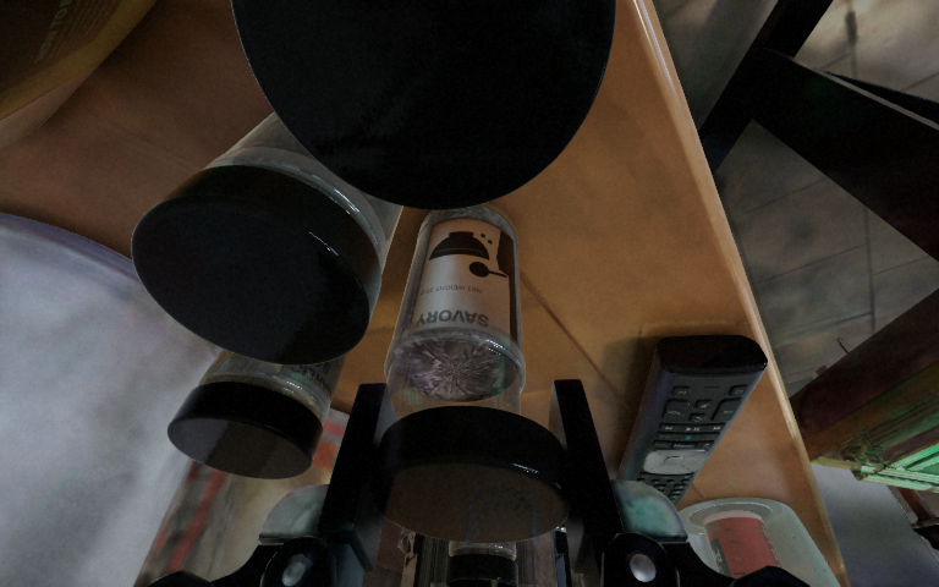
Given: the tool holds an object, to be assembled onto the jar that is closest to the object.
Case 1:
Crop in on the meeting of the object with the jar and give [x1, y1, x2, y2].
[290, 207, 670, 587]
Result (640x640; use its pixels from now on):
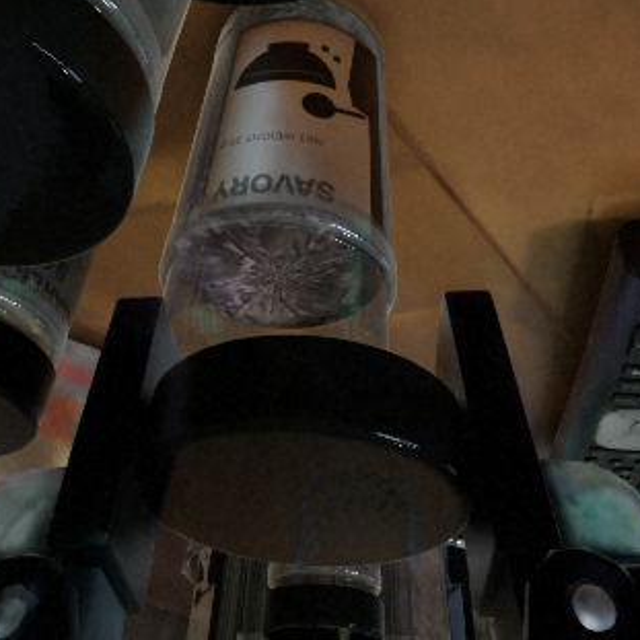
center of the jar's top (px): (276, 296)
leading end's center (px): (306, 422)
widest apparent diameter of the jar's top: 240 px
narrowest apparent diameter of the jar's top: 137 px
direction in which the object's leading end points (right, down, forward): [0.07, -0.65, 0.76]
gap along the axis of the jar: 26.0 mm
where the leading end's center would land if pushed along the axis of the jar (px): (314, 275)
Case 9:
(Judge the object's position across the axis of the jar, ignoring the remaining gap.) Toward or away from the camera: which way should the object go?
Away from the camera
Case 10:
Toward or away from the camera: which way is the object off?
Toward the camera
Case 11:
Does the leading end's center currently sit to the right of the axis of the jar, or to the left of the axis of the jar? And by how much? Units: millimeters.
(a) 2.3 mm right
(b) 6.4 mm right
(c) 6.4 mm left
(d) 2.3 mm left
b
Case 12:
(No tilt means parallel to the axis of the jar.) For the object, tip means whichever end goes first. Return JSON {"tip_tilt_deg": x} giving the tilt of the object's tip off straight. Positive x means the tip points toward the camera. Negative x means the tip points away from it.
{"tip_tilt_deg": -2.7}
